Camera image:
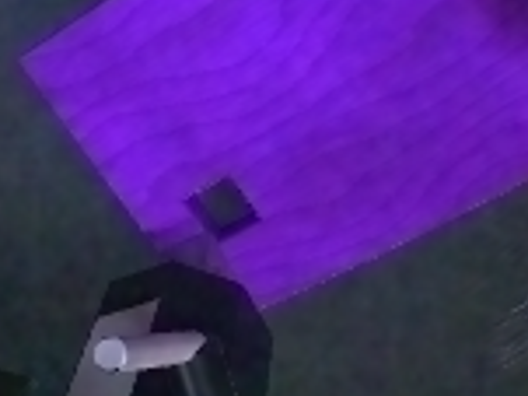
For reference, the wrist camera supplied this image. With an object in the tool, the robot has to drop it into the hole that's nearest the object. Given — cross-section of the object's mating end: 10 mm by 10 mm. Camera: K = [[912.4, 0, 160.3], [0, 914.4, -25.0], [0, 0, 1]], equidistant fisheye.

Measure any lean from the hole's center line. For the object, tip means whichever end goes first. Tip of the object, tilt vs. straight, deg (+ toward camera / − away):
-2°
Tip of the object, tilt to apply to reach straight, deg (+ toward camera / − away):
2°
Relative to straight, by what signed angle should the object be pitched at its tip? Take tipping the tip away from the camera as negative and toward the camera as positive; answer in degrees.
+2°
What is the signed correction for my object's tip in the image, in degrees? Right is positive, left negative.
6°
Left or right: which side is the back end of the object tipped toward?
Right
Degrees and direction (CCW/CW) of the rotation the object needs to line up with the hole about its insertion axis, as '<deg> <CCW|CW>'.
8 CCW
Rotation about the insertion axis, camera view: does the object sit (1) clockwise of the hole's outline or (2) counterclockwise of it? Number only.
1
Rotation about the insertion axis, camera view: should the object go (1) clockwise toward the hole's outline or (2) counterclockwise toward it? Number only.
2
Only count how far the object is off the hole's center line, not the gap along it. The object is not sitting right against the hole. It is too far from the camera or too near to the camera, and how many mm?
Too near to the camera, by 6.6 mm.
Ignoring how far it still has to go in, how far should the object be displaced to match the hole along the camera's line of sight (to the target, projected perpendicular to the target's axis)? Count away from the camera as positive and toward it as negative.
+6.6 mm
